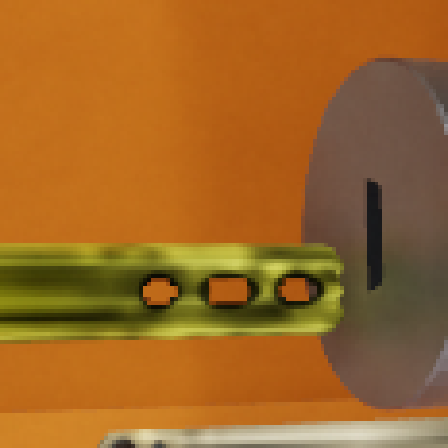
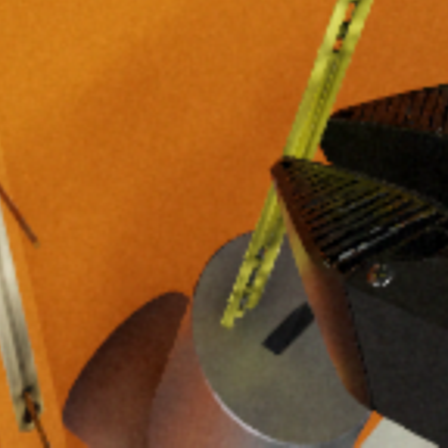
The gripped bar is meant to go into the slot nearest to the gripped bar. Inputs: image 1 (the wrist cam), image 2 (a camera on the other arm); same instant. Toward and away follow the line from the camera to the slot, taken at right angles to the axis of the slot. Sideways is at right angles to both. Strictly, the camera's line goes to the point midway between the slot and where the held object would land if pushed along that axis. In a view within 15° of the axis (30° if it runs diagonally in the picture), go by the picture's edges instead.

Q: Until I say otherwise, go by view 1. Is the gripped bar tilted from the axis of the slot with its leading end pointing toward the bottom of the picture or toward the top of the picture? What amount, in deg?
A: 1° down
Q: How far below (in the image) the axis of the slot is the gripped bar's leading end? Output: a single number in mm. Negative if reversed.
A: 8
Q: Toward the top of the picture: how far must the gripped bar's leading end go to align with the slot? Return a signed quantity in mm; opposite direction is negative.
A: 8
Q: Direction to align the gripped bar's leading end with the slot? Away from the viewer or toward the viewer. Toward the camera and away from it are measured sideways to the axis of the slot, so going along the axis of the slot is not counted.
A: toward
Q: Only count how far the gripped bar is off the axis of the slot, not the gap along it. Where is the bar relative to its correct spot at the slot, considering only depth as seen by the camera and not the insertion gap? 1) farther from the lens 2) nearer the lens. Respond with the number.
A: 1
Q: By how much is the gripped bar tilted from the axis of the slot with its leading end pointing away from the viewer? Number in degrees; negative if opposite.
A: -1
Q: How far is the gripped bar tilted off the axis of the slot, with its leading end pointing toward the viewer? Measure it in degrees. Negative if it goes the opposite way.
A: 1
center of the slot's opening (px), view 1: (374, 234)
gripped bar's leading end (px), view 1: (340, 289)
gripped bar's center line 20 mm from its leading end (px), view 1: (215, 291)
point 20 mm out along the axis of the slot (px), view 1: (247, 235)
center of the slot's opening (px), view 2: (290, 329)
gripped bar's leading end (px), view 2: (240, 314)
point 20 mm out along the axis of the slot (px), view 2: (308, 287)
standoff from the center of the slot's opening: 1 mm
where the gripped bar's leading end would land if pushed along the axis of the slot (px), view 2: (240, 315)
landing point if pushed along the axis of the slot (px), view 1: (344, 289)
